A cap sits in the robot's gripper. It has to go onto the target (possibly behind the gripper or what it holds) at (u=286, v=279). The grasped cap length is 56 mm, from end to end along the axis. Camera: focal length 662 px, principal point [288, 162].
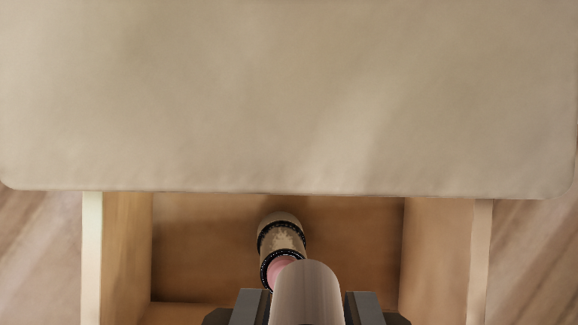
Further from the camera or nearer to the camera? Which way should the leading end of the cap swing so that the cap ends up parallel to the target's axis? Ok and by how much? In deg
1 degree nearer
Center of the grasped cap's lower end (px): [306, 291]
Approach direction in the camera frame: [-0.03, -0.09, 1.00]
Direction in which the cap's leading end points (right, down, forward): [0.03, -0.08, 1.00]
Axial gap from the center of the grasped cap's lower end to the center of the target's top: 15.2 mm
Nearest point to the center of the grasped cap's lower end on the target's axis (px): [287, 293]
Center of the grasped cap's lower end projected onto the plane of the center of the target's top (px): [303, 277]
